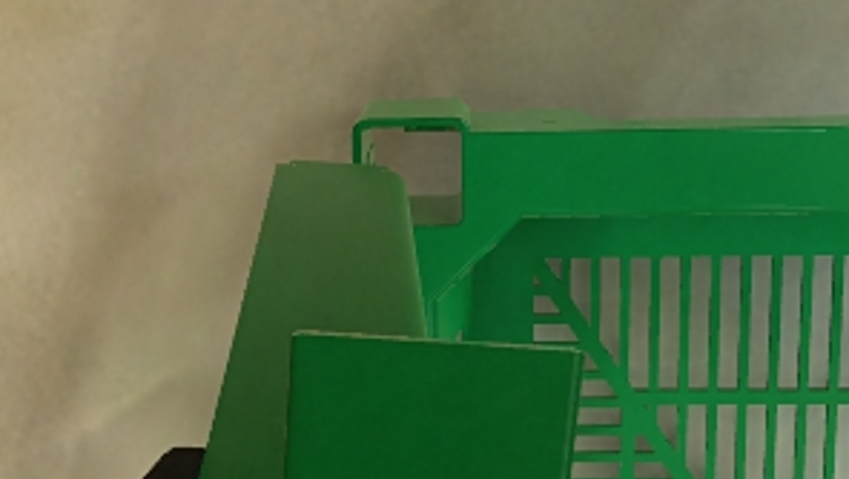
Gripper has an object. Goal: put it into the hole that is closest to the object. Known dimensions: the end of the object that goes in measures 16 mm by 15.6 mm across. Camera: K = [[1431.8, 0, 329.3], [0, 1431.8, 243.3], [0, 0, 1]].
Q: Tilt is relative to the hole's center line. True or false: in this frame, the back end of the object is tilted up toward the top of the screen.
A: False
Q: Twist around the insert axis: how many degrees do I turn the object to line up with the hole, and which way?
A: 6°, counterclockwise
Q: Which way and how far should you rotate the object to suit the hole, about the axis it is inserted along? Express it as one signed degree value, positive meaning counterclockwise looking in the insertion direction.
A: +6°
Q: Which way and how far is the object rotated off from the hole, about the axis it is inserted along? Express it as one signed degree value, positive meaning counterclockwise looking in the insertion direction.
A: -6°
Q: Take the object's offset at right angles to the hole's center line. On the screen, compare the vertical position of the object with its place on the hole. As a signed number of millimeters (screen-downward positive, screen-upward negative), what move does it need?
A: -3.6 mm
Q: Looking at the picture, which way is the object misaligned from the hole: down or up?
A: Down
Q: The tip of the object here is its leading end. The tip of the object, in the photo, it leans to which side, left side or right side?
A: left
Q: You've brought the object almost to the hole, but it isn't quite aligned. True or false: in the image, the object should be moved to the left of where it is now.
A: False
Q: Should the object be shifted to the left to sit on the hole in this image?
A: No
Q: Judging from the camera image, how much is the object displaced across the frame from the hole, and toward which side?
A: 10.7 mm toward the left
